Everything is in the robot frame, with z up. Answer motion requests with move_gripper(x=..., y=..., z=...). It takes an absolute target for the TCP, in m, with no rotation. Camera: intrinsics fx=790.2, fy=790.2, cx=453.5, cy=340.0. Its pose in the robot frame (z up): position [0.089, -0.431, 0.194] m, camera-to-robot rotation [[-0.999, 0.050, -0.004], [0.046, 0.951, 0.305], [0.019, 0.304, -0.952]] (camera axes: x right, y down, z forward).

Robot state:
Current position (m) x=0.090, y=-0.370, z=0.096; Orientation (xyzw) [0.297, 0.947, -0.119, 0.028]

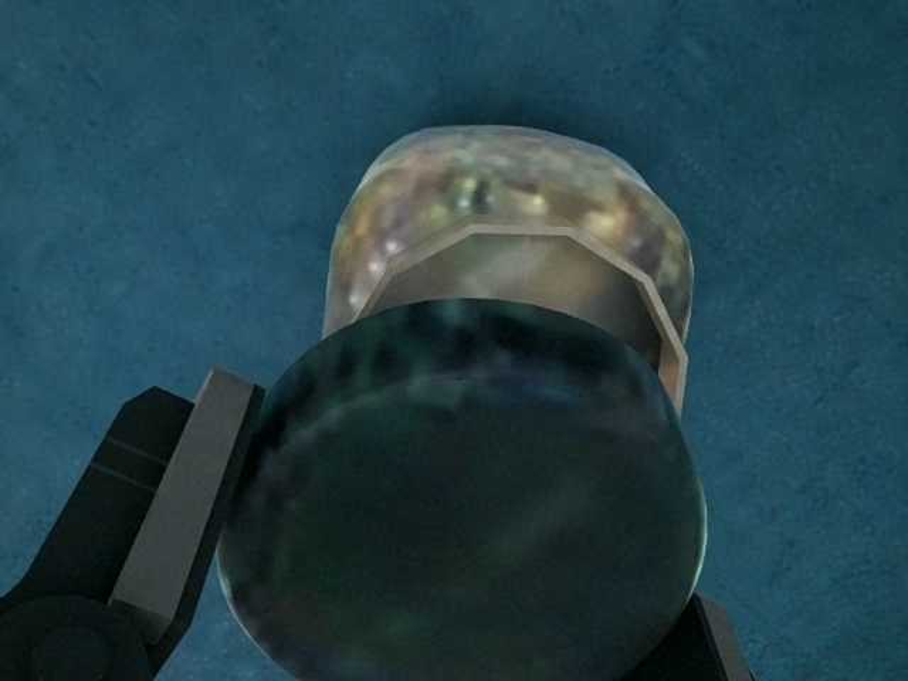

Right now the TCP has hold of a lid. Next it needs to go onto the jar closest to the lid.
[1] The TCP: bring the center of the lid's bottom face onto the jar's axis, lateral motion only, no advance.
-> move_gripper(x=0.081, y=-0.376, z=0.096)
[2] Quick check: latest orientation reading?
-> [0.297, 0.947, -0.119, 0.028]
